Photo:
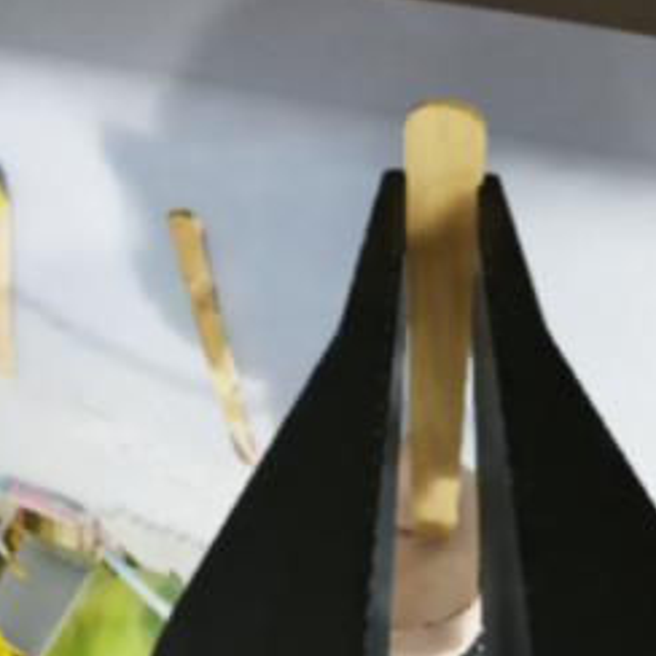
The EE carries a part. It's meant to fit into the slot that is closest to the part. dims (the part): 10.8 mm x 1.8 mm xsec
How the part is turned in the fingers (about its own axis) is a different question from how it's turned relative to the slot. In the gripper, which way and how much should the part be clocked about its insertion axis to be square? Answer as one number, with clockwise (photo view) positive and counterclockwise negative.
-11°
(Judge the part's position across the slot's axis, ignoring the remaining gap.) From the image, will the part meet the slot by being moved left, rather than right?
Yes
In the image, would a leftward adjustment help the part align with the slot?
Yes
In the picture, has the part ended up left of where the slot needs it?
No
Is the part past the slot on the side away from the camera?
No
